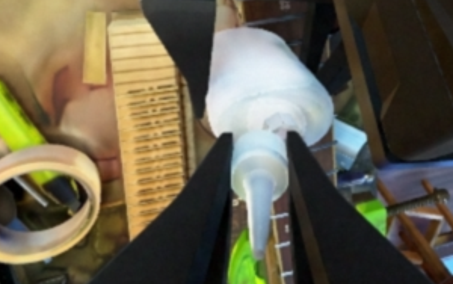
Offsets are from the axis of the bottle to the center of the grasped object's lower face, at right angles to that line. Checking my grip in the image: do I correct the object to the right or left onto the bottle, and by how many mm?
Right, 8.7 mm
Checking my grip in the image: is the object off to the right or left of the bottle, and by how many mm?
Left, 8.7 mm
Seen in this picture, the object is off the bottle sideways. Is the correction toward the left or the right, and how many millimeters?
Toward the right, 8.7 mm
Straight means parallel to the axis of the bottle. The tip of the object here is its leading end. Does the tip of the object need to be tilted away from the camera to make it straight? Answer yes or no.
no
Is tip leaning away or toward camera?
away
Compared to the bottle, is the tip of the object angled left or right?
Right.
